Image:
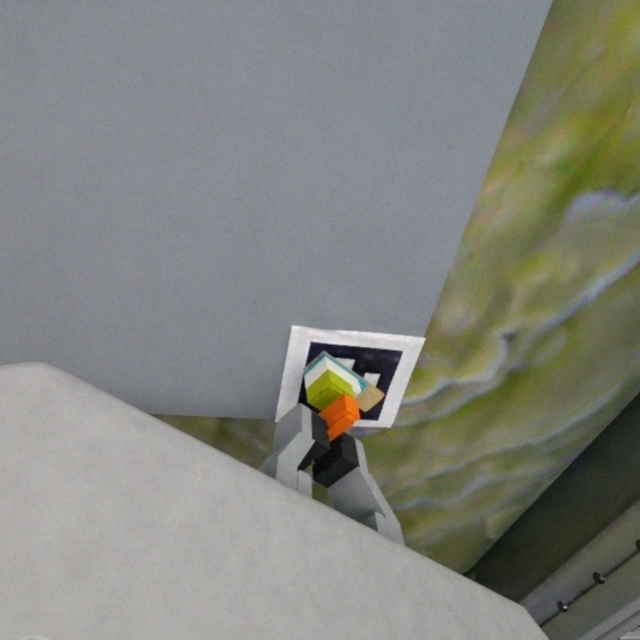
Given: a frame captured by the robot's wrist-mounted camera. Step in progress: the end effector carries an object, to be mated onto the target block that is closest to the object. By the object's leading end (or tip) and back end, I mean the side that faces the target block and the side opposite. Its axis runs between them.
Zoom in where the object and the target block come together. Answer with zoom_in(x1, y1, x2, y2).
zoom_in(270, 360, 370, 460)
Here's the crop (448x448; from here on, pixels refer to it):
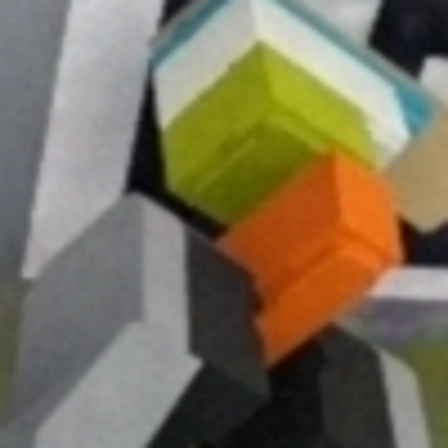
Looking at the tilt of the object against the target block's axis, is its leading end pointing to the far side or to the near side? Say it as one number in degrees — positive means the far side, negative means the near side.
0
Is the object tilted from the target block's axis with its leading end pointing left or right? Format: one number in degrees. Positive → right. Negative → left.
6
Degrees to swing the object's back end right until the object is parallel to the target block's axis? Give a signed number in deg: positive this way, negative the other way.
6
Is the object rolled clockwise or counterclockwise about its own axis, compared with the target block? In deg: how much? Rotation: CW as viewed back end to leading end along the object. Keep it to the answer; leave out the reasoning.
counterclockwise, 1°
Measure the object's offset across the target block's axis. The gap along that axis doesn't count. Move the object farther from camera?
No
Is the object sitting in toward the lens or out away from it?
out
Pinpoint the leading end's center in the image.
(250, 255)
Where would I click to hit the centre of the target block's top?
(277, 192)
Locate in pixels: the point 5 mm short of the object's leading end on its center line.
(252, 294)
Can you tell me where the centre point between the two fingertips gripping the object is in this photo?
(220, 305)
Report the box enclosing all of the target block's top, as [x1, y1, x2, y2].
[182, 118, 371, 261]
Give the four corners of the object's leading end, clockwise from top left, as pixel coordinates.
(118, 320), (333, 145), (391, 185), (175, 354)
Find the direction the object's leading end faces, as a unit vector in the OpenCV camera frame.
[-0.02, -0.51, 0.86]
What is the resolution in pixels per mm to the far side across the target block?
7.2
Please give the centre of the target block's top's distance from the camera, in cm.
15.7 cm
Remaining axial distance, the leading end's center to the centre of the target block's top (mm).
5.9 mm
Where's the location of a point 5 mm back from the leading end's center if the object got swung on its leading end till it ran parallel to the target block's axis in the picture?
(257, 293)
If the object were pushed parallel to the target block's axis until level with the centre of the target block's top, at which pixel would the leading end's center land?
(243, 213)
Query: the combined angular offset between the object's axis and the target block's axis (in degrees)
6°
